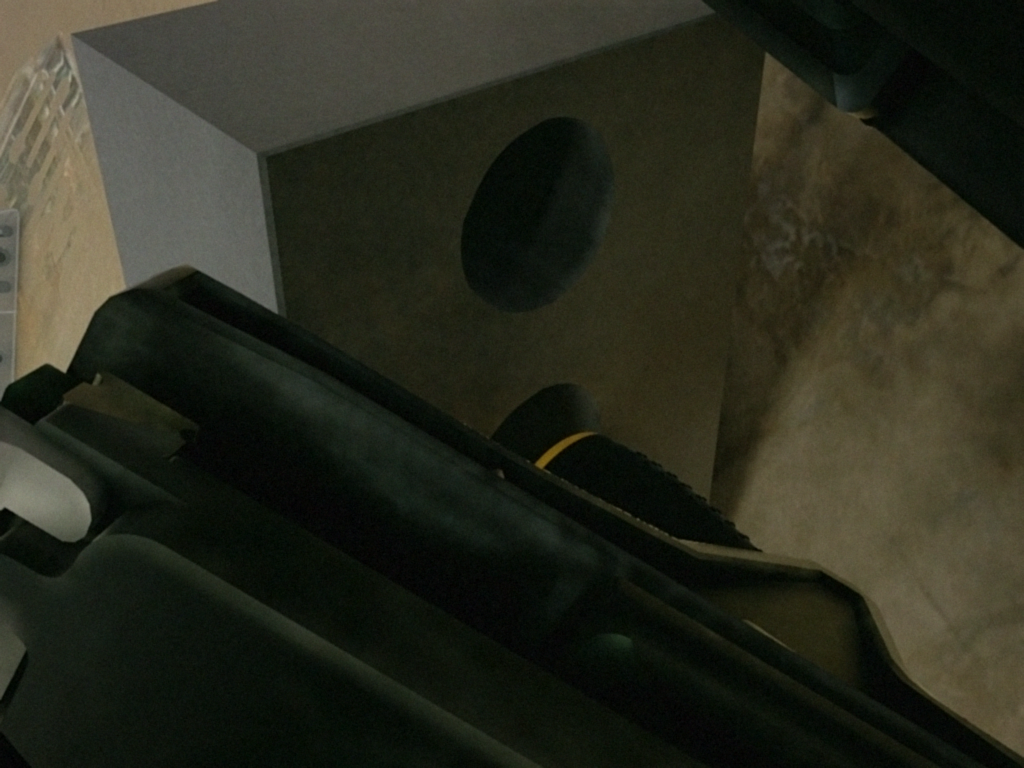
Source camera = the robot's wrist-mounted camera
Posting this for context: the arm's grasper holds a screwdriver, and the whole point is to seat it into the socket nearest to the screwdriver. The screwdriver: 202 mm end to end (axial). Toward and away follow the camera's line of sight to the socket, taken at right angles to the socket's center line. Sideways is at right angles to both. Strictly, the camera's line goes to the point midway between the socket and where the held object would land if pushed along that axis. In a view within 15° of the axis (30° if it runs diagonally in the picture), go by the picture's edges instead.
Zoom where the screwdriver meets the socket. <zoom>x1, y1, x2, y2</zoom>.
<zoom>360, 310, 680, 630</zoom>
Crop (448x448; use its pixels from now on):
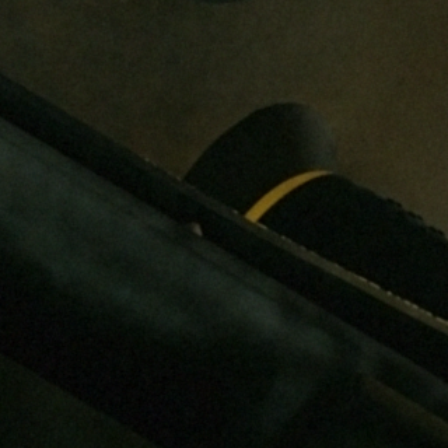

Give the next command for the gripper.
Tilt the screwdriver's tail end 7° toward the top of the picture and 10° toward the viewer, pivoting on its leading end. Then slide it straight in.
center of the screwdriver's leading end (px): (265, 221)
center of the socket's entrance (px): (251, 214)
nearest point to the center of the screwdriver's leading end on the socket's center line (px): (262, 222)
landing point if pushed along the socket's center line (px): (254, 213)
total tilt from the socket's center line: 12°
